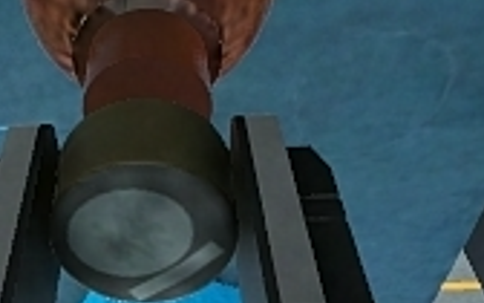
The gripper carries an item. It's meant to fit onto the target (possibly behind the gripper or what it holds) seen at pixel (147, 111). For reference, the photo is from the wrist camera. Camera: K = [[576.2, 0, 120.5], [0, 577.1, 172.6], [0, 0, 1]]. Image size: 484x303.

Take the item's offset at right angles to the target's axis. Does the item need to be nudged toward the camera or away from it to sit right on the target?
Toward it

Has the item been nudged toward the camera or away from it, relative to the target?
Away from it

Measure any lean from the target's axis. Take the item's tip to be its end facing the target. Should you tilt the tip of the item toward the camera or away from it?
toward
